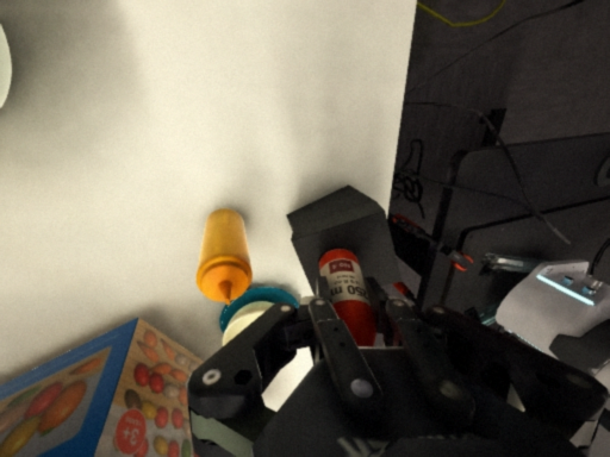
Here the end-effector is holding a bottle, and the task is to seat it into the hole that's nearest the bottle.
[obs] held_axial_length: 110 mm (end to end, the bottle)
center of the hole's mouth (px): (338, 265)
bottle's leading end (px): (337, 262)
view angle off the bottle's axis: 42°
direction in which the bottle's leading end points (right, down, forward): [-0.02, -0.55, 0.84]
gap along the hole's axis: 4 mm
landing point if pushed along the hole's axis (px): (337, 259)
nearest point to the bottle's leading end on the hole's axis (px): (338, 267)
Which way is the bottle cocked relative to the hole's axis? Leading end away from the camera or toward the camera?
toward
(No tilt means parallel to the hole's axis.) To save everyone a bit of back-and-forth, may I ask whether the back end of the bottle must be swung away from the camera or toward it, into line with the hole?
Toward
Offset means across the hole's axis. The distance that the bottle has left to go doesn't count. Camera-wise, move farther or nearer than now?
Farther
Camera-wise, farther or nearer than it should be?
Nearer
